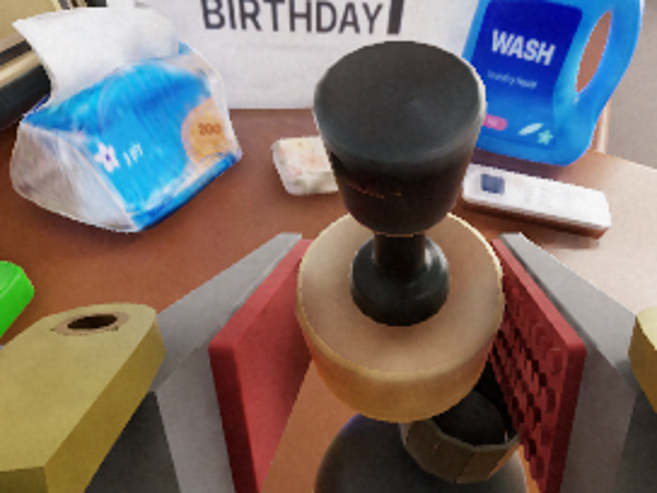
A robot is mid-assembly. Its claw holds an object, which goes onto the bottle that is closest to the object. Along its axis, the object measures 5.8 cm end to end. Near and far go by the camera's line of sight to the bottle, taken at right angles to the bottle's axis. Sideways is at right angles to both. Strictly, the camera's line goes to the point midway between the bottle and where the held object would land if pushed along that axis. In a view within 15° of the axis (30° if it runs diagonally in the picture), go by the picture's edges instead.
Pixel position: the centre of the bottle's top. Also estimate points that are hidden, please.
[474, 392]
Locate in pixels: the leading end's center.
[399, 341]
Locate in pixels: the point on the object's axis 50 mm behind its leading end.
[399, 151]
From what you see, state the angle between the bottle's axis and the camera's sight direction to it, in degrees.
37°
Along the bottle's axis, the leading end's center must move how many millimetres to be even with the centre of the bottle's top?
15.1 mm
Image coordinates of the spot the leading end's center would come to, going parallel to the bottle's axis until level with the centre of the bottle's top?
[389, 380]
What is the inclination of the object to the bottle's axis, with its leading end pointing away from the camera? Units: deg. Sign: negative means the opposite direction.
14
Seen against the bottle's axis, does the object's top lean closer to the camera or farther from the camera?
closer
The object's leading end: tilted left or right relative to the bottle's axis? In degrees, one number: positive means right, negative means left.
5
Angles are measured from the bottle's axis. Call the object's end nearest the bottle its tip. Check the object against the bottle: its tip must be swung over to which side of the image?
Left
